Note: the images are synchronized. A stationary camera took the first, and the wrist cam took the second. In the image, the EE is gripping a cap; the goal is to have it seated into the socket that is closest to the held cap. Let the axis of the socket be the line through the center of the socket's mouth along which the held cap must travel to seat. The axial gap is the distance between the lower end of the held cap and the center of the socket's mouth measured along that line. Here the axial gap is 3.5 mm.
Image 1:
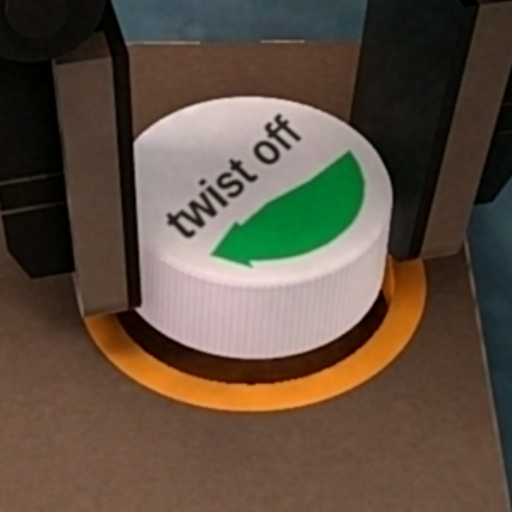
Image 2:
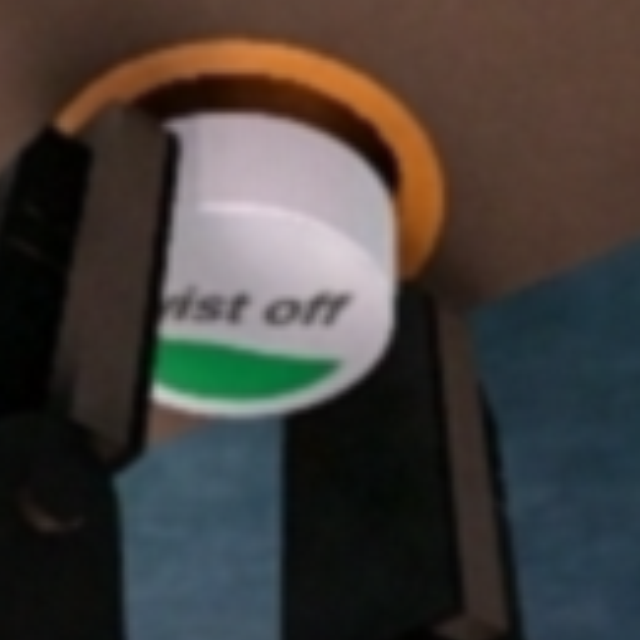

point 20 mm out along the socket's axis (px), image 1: (248, 150)

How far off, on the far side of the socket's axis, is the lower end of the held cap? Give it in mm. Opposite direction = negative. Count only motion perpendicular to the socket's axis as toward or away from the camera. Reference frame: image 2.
-0.1
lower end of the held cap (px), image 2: (237, 228)
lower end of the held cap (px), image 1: (249, 255)
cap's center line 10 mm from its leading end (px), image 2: (232, 303)
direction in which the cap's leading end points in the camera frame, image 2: [0.01, -0.64, 0.77]
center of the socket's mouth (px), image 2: (239, 206)
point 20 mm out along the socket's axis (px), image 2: (229, 349)
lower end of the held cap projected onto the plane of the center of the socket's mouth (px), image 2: (238, 205)

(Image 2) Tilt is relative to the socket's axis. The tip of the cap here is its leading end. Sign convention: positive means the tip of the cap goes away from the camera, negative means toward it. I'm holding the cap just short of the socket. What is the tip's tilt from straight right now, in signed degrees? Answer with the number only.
-4
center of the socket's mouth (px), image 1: (250, 275)
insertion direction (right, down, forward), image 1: [0.05, 0.68, 0.73]
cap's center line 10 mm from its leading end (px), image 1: (253, 196)
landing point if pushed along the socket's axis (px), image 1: (249, 275)

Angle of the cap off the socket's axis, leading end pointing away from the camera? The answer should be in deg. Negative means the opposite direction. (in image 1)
2

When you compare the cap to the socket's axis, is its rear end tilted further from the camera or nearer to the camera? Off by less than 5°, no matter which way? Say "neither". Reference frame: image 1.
neither
